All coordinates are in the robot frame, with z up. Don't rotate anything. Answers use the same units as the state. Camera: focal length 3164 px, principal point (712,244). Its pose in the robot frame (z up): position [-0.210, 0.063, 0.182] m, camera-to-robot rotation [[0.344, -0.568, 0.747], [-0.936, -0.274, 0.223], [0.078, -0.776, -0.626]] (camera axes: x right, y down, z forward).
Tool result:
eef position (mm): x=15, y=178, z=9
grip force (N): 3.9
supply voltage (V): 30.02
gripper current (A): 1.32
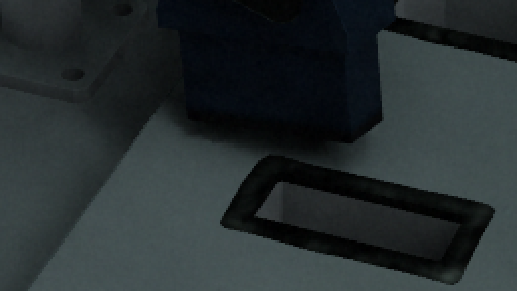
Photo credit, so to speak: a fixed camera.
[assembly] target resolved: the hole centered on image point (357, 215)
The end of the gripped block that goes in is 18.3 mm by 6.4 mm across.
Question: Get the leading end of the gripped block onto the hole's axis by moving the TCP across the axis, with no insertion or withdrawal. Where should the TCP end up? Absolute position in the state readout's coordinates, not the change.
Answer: x=8, y=167, z=9

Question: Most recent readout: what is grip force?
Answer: 3.9 N
